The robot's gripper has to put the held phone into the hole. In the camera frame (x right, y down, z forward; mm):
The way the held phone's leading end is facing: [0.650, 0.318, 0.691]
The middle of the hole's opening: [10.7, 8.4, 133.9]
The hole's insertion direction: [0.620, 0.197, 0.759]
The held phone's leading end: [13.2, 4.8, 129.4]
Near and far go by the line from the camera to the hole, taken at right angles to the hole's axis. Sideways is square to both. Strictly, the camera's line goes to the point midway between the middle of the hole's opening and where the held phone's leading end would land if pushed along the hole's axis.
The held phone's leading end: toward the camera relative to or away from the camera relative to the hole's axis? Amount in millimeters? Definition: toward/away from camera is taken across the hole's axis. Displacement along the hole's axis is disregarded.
toward, 4.1 mm
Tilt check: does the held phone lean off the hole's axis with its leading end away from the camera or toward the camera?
toward
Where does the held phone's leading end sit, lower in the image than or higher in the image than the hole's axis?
higher
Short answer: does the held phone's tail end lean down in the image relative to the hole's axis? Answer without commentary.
no
